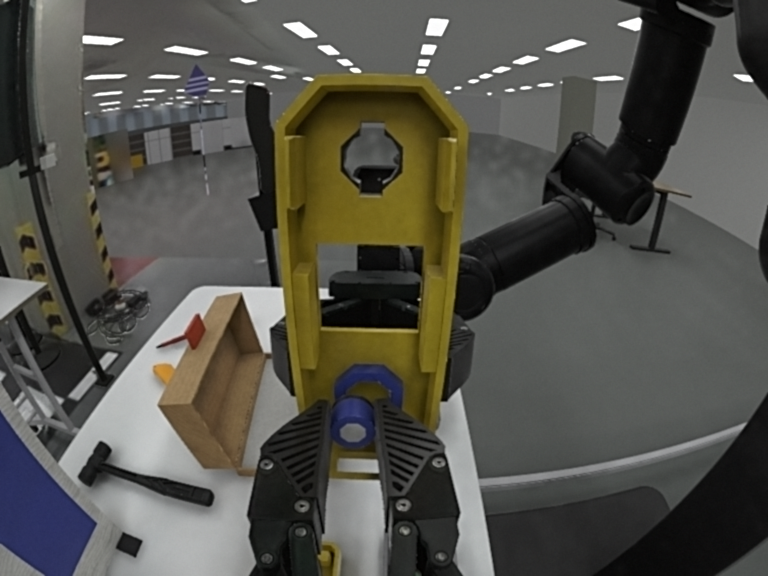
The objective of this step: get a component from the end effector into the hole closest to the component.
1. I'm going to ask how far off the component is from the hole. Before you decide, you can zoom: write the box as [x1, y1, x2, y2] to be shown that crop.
[270, 360, 410, 500]
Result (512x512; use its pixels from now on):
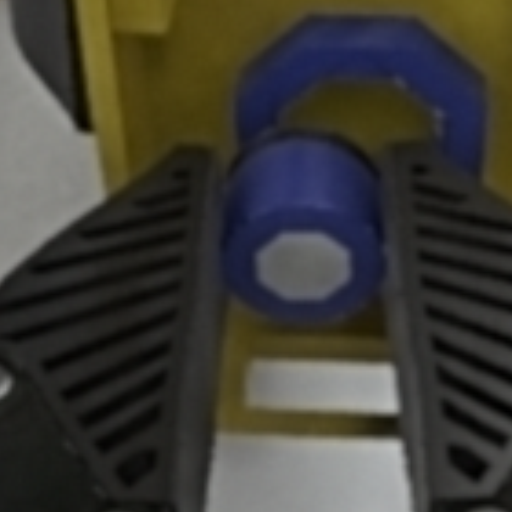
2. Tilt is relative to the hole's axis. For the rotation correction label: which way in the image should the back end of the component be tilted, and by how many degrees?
Left, 4°
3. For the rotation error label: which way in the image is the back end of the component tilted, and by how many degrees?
Right, 4°
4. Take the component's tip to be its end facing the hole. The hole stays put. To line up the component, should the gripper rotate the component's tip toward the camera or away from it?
Rotate the tip 4° toward the camera.
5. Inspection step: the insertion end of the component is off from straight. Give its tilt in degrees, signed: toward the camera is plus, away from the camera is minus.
-4°
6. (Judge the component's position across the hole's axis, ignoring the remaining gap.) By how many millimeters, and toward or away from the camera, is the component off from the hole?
4.5 mm away from the camera.
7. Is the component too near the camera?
No
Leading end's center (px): [301, 176]
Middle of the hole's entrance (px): [359, 146]
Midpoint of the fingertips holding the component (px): [303, 221]
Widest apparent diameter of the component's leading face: 146 px
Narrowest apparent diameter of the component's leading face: 112 px
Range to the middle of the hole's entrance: 19.0 cm
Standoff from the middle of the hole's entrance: 2.5 mm
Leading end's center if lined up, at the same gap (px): [358, 157]
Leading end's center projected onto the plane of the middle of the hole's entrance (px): [303, 165]
